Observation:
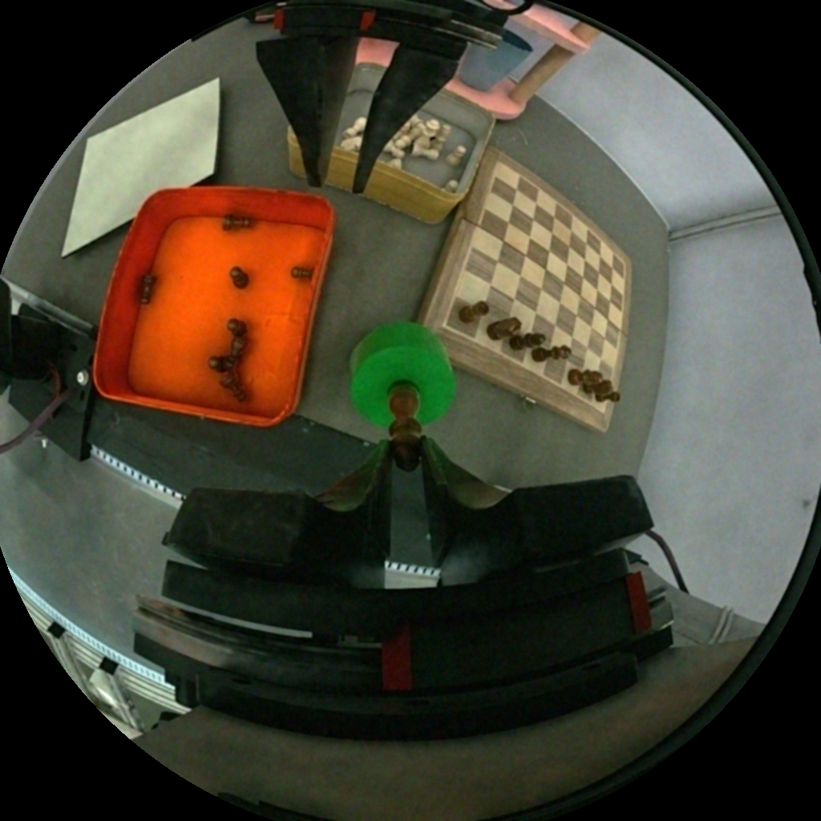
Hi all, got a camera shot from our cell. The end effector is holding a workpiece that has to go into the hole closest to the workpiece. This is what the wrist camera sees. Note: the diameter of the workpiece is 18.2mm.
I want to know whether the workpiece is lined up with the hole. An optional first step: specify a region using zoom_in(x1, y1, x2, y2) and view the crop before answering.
zoom_in(340, 340, 500, 500)
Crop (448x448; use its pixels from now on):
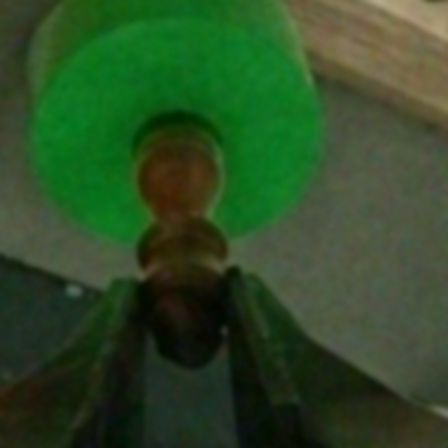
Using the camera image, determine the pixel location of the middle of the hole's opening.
(177, 148)
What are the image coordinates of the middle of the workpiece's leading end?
(178, 159)
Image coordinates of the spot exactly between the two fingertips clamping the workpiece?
(182, 267)
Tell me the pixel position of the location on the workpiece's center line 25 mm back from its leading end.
(181, 235)
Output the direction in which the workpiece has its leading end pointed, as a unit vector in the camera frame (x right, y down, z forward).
[-0.04, -0.60, 0.80]
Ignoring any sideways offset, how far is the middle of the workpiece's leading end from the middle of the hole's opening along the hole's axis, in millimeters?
15.2 mm
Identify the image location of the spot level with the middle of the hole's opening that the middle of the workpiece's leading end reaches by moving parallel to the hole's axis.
(175, 118)
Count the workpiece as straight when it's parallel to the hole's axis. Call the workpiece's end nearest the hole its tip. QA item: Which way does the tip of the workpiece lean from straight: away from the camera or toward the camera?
The tip leans 4° away from the camera.
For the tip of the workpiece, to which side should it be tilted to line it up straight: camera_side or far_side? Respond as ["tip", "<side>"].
["tip", "camera_side"]
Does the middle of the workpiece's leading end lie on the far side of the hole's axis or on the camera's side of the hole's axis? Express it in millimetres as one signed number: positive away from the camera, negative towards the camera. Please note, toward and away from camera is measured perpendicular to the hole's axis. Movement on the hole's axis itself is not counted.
-8.7
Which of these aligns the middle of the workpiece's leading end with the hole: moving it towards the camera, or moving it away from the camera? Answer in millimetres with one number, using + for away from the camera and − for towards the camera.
+8.7
